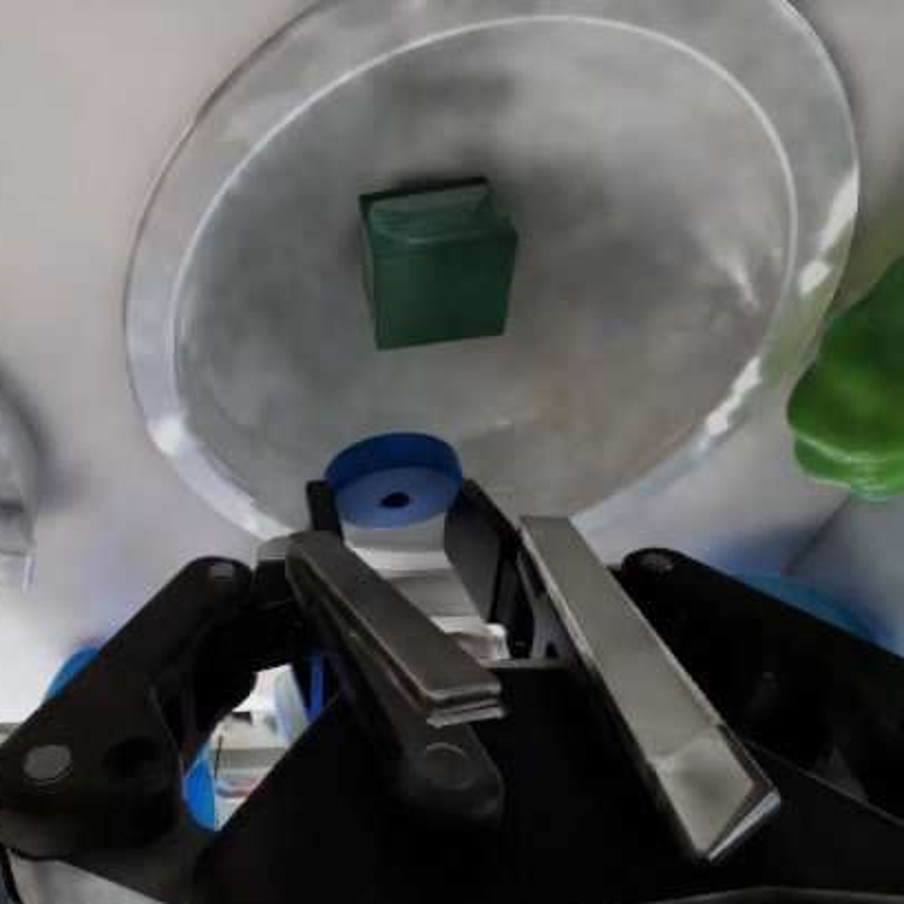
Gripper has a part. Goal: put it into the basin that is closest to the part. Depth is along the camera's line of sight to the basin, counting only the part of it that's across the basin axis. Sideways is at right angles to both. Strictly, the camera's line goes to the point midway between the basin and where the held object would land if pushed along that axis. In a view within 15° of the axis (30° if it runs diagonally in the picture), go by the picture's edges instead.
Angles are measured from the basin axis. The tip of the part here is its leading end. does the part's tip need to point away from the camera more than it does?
yes

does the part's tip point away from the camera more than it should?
no

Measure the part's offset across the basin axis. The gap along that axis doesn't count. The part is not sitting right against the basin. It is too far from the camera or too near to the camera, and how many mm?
Too far from the camera, by 17.5 mm.

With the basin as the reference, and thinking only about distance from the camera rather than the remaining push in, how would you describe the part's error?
Further from the camera than the target

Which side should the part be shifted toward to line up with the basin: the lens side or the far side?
the lens side

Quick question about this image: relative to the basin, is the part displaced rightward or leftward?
It's displaced leftward.
